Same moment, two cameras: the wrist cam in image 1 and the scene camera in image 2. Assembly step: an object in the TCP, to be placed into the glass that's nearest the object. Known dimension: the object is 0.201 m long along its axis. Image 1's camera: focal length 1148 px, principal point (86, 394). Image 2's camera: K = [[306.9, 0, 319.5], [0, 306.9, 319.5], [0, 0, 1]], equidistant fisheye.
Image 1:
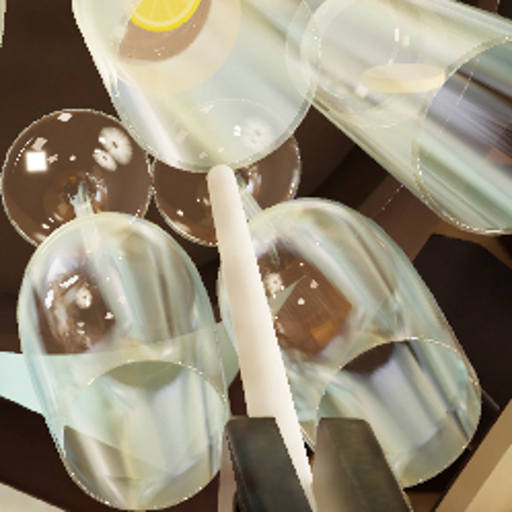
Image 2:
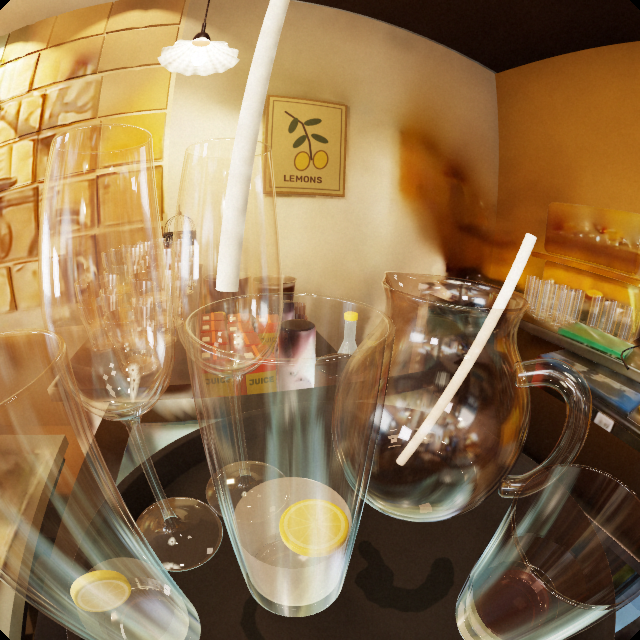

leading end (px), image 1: (220, 178)
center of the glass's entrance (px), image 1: (215, 67)
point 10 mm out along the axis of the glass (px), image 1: (223, 74)
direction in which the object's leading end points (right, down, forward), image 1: [0.05, -0.44, 0.90]
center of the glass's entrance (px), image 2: (289, 317)
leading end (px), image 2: (226, 290)
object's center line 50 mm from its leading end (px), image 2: (244, 150)
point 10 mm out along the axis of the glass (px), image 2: (289, 282)
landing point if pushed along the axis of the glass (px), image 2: (227, 298)
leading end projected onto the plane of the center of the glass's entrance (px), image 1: (218, 175)
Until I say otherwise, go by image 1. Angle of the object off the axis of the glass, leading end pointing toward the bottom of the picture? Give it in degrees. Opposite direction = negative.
0
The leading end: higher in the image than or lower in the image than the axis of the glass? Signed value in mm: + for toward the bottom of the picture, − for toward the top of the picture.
30.7
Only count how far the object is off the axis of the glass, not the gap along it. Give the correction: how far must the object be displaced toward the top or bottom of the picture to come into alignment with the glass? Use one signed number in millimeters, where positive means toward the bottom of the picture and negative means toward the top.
-30.7 mm
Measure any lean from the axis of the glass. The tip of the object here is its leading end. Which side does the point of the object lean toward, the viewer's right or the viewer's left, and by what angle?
The viewer's right, 8°
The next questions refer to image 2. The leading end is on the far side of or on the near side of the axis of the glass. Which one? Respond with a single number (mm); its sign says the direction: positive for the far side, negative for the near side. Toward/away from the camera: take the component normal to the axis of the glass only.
23.8
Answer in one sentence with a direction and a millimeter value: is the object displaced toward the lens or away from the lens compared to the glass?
It is displaced 23.8 mm away from the lens.
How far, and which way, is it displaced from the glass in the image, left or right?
19.5 mm left
